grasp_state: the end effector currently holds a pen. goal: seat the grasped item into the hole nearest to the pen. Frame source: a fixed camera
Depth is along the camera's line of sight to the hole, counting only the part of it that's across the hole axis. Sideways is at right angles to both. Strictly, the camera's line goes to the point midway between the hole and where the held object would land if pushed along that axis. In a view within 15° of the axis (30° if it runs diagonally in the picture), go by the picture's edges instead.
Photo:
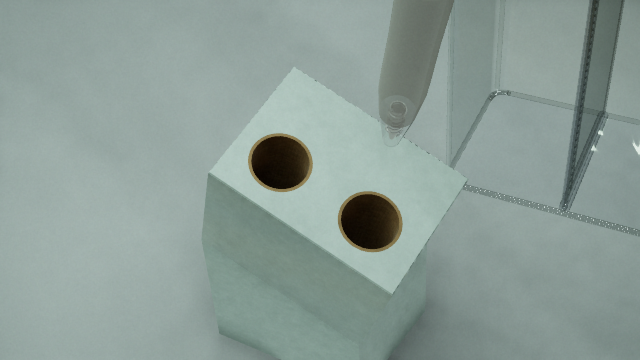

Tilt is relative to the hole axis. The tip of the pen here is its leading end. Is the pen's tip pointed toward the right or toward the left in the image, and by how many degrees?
Toward the right, 6°
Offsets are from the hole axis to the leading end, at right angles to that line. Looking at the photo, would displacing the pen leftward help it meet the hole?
No
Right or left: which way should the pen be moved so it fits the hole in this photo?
right
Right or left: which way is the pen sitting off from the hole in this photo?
left
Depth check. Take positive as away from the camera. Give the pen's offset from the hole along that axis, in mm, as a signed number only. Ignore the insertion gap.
+6.0
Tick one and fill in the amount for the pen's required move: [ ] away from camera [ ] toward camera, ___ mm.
Toward camera, 6.0 mm
